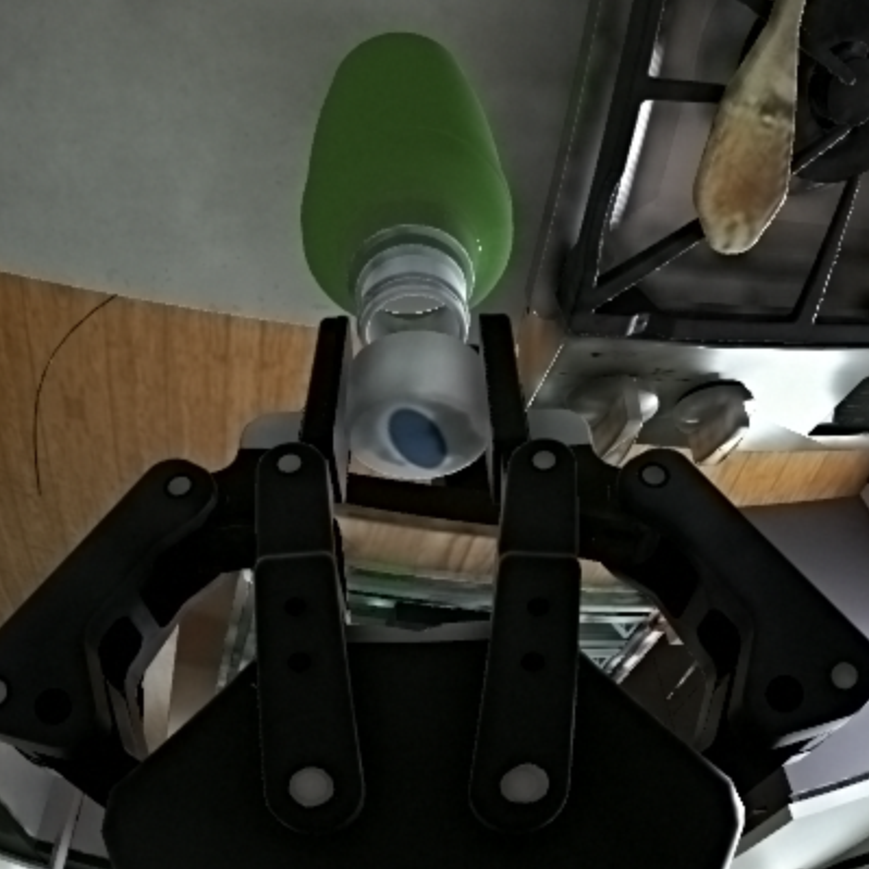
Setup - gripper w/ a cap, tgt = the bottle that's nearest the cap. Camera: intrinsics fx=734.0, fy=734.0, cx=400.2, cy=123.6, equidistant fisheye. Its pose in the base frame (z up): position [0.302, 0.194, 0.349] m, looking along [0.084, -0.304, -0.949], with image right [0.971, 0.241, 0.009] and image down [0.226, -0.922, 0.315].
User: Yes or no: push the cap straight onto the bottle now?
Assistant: No. Swing the cap's back end 8.4° closer to the camera, pivoting on its leading end. Shift the cap 0.7 mm farther from the camera. Then guide it straight on.

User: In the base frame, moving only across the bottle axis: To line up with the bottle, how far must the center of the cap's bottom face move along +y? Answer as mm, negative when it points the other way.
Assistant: -0.8

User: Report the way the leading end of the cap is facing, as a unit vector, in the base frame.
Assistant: [-0.02, 0.15, -0.99]

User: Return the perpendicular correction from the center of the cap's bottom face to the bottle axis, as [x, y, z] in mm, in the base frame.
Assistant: [-0.1, -0.8, 0.0]
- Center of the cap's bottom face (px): (417, 379)
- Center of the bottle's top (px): (413, 334)
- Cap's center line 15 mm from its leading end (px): (417, 432)
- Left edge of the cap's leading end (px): (348, 380)
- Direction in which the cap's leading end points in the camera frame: [0.01, -0.45, 0.89]
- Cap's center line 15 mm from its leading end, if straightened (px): (419, 425)
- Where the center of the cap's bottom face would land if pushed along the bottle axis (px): (414, 332)
